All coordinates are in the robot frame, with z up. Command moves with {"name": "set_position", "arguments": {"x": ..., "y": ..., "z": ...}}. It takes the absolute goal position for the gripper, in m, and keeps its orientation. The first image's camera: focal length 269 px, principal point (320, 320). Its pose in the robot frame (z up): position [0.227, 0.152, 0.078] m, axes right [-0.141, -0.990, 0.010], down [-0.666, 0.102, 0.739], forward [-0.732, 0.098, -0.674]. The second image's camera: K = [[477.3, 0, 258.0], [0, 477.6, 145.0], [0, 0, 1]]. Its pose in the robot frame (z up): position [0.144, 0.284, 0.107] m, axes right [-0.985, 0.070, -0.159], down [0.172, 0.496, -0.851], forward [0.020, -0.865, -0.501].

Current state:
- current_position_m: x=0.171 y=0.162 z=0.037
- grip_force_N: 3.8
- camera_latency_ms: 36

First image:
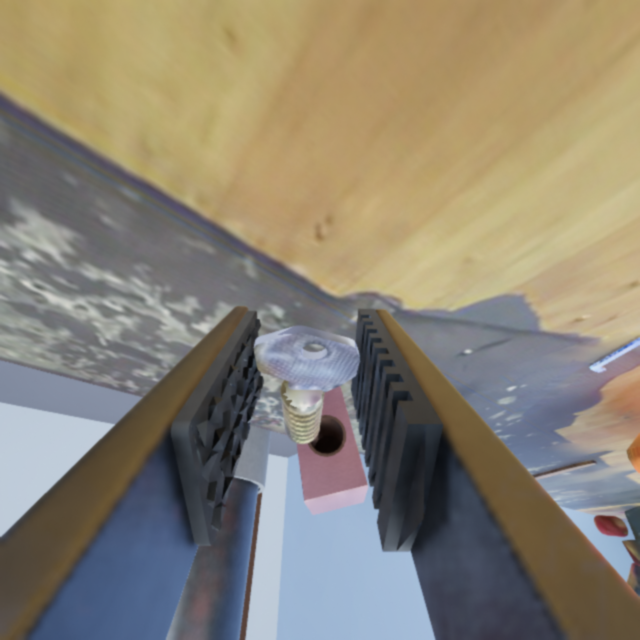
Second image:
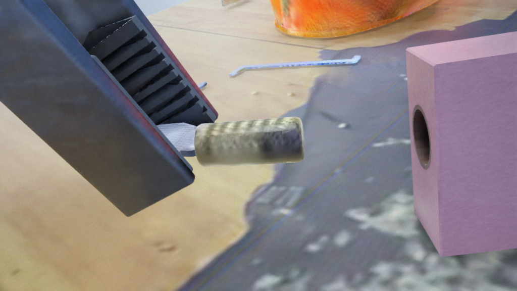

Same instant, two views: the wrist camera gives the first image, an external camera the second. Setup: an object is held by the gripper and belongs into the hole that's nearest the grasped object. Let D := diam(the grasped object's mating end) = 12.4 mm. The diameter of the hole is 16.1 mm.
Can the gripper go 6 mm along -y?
{"name": "set_position", "arguments": {"x": 0.171, "y": 0.156, "z": 0.037}}
